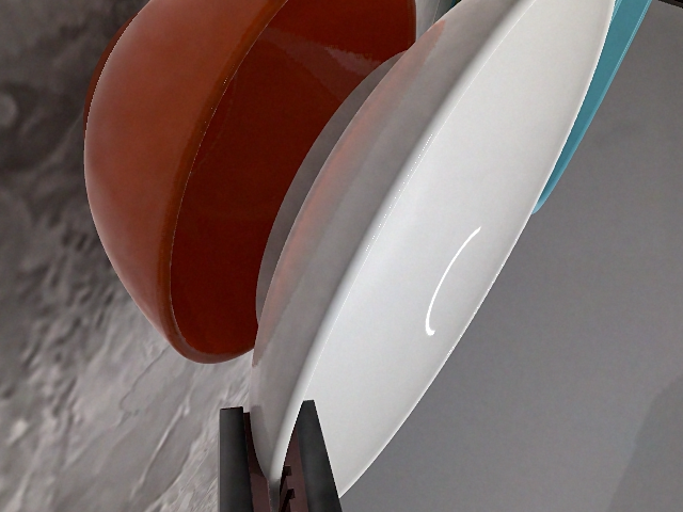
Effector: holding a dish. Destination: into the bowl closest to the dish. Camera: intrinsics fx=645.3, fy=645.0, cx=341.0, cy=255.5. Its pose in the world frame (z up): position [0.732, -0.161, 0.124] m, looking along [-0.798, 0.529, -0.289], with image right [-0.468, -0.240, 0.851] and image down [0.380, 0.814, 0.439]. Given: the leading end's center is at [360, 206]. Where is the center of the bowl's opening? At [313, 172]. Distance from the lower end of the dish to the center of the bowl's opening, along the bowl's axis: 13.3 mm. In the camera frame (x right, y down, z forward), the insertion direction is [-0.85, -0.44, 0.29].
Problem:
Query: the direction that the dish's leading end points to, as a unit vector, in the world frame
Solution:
[-0.06, -0.02, -1.00]

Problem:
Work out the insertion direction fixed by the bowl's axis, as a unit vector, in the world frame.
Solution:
[0.00, 0.00, -1.00]

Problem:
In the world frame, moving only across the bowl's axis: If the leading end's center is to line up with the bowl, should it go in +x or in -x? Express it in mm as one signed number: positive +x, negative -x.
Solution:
+5.8

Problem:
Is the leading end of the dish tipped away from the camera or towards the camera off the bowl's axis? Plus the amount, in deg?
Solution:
3° away

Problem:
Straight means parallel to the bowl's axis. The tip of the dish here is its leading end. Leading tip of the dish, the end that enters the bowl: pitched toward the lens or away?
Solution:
Away

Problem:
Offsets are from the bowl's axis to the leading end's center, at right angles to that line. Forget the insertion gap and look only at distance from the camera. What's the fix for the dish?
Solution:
Move it toward the camera.

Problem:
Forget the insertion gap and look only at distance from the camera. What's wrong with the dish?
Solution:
Too far from the camera.

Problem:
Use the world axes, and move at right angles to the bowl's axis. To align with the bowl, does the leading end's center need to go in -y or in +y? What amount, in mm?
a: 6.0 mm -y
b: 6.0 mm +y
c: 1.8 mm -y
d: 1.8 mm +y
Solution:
a

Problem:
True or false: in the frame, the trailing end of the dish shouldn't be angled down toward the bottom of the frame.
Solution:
True

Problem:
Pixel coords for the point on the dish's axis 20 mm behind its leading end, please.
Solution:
[423, 240]

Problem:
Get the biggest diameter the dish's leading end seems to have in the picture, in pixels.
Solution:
333

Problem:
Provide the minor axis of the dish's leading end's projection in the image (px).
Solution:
117

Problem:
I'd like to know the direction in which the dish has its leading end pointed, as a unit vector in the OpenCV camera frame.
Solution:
[-0.81, -0.48, 0.33]

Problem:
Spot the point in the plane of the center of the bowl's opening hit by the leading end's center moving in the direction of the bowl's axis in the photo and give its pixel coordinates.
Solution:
[319, 186]
